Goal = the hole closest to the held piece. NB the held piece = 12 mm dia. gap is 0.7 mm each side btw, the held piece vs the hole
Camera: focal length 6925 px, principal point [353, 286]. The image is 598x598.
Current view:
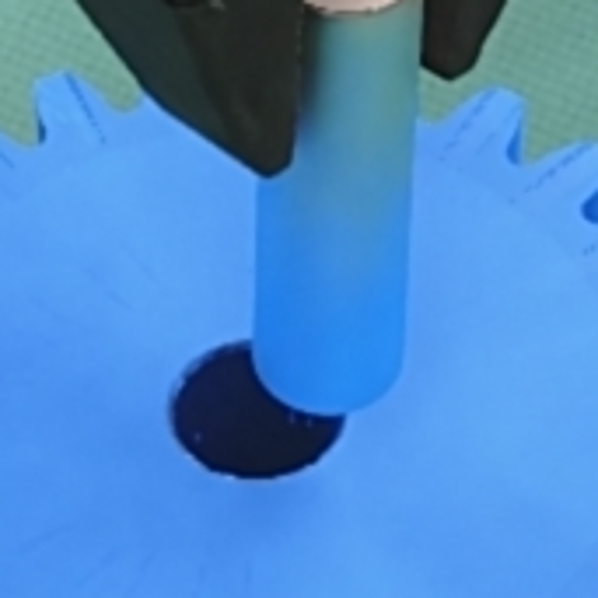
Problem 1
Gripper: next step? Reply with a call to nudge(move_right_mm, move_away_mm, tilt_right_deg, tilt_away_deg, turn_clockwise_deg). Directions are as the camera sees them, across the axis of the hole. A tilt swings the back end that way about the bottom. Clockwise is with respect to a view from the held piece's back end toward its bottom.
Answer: nudge(-5.7, 3.5, -1, 3, 0)
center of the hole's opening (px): [256, 409]
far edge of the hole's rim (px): [256, 344]
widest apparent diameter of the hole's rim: 168 px
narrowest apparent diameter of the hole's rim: 130 px
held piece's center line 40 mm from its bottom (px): [340, 39]
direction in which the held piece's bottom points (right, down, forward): [-0.03, 0.60, 0.80]
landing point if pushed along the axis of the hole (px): [328, 442]
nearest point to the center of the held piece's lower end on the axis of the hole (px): [255, 323]
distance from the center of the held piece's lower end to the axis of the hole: 6.7 mm
